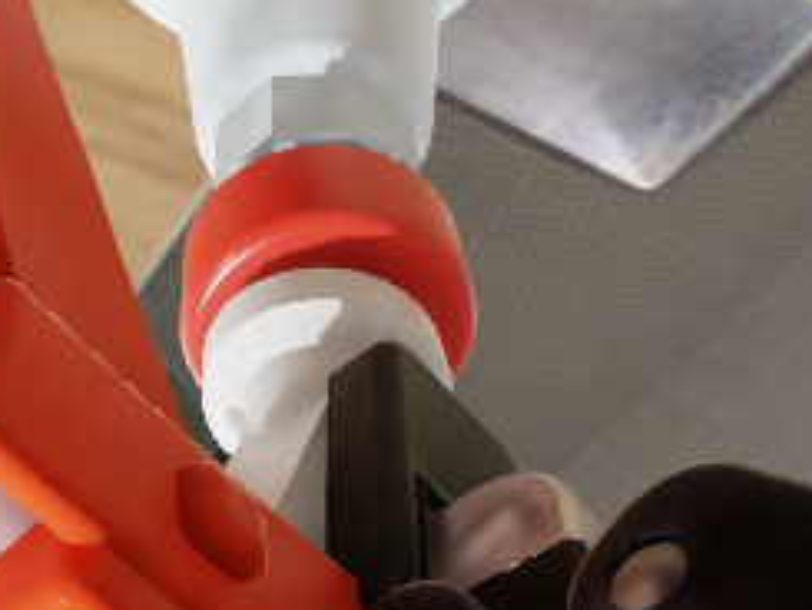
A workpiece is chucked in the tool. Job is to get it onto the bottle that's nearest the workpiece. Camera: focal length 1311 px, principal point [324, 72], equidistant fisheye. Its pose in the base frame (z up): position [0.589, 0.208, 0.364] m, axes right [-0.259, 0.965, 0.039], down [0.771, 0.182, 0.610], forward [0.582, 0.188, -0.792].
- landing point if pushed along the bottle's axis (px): [318, 198]
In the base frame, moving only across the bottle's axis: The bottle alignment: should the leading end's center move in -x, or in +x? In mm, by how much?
1.8 mm +x
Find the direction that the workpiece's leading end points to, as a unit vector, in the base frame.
[0.20, 0.02, -0.98]
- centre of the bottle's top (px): [318, 209]
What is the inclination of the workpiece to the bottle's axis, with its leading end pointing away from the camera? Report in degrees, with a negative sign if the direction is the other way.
11
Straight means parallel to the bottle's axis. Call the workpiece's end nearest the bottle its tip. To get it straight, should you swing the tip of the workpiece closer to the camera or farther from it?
closer
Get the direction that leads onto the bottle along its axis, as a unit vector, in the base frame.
[0.00, 0.00, -1.00]
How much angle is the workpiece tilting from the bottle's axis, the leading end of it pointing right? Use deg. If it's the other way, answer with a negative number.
-2
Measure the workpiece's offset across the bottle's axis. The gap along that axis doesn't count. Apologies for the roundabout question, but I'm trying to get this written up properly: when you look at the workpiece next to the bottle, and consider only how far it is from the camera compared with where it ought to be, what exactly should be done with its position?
Move it farther from the camera
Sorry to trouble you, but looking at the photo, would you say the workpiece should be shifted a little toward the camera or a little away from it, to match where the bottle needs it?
away
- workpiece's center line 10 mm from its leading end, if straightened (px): [325, 327]
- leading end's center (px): [322, 264]
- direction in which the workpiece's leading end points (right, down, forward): [-0.07, -0.44, 0.90]
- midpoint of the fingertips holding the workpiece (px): [345, 471]
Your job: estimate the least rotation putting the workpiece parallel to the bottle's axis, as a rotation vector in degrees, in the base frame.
[-1, 12, 0]
